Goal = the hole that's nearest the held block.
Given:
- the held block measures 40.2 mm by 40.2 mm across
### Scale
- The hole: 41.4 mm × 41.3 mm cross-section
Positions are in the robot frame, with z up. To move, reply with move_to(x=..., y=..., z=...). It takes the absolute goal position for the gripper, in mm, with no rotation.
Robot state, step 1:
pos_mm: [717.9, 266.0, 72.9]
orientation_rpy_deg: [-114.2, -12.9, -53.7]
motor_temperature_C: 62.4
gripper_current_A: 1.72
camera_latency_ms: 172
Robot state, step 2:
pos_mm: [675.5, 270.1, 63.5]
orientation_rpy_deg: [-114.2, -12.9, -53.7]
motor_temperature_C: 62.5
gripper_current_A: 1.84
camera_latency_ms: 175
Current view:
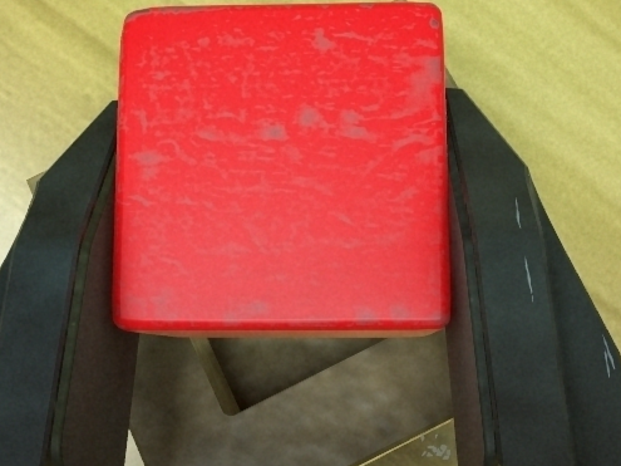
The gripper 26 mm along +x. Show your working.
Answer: Now at [675.5, 270.1, 63.5]
Move by [26.0, 0.0, 0.0]
x: 675.5 + 26.0 = 701.5
y: 270.1 + 0.0 = 270.1
z: 63.5 + 0.0 = 63.5
So: move_to(x=701.5, y=270.1, z=63.5)
